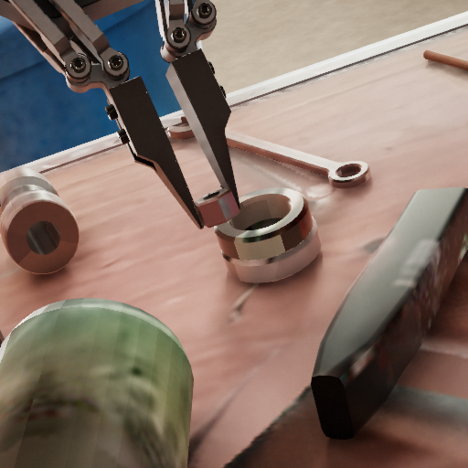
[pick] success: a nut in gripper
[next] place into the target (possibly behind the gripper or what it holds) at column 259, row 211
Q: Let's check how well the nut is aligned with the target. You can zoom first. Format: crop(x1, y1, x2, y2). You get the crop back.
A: crop(140, 170, 340, 370)
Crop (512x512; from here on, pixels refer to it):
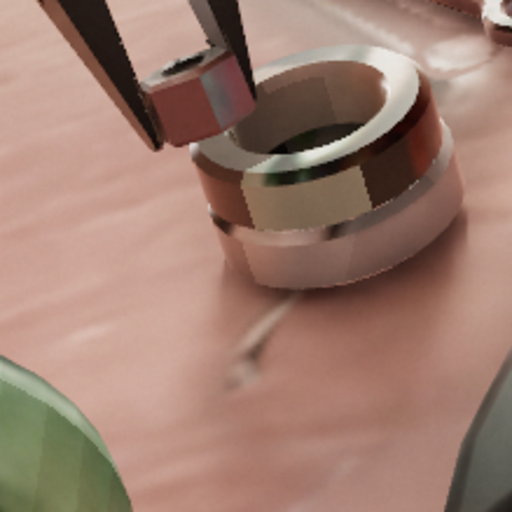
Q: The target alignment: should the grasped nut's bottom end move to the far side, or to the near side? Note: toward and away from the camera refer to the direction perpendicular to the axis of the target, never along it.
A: far side
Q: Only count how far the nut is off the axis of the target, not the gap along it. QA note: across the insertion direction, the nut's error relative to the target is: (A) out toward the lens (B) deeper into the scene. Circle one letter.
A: A
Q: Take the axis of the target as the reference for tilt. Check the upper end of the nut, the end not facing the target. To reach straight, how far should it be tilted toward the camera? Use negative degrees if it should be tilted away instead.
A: 16°
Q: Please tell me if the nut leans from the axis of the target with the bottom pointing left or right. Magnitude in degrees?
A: right, 5°
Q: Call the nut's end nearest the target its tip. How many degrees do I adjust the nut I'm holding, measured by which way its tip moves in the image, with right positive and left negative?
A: -5°
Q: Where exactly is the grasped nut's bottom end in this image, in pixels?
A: [209, 127]
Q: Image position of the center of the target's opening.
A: [306, 107]
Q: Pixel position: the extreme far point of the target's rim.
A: [293, 69]
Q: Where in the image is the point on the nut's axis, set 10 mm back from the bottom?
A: [183, 65]
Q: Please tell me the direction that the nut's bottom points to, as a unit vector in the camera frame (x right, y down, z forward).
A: [0.38, 0.89, 0.24]
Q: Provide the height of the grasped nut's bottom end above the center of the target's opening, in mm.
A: 5.4 mm
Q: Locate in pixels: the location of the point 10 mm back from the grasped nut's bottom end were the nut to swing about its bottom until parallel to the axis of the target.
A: [190, 69]
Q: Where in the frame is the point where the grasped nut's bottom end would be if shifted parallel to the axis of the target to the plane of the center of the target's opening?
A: [219, 157]
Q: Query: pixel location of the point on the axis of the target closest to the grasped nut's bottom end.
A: [297, 76]
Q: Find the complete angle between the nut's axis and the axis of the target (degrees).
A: 17°
